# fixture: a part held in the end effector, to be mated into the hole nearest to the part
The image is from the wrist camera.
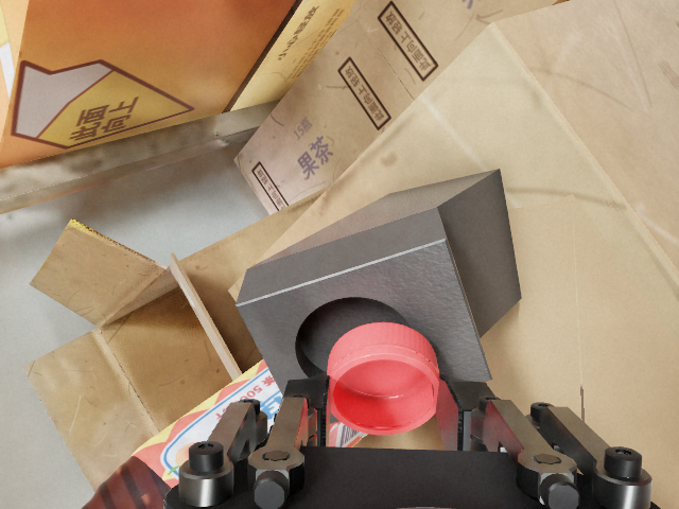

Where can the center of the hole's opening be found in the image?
[355, 348]
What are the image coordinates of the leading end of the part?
[381, 360]
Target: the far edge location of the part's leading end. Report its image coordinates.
[382, 397]
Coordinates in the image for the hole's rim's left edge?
[295, 350]
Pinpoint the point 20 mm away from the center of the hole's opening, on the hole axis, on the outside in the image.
[355, 383]
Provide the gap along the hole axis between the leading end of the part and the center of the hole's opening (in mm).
3.7 mm
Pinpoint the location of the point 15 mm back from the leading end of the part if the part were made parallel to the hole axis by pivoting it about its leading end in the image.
[383, 386]
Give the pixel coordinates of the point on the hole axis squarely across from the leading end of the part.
[355, 354]
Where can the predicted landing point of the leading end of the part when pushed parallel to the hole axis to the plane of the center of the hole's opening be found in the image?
[381, 354]
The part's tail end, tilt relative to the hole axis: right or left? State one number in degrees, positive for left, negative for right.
+1
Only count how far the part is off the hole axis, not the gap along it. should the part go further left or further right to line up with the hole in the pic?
further left
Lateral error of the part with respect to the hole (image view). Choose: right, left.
Right
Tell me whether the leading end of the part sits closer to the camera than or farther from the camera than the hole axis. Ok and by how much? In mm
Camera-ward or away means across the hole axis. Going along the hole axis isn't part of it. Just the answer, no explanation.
farther, 2.8 mm
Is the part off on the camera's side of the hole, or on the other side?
the other side
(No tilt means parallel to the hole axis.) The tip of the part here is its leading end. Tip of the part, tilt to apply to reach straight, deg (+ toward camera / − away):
-7°
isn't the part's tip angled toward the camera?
yes
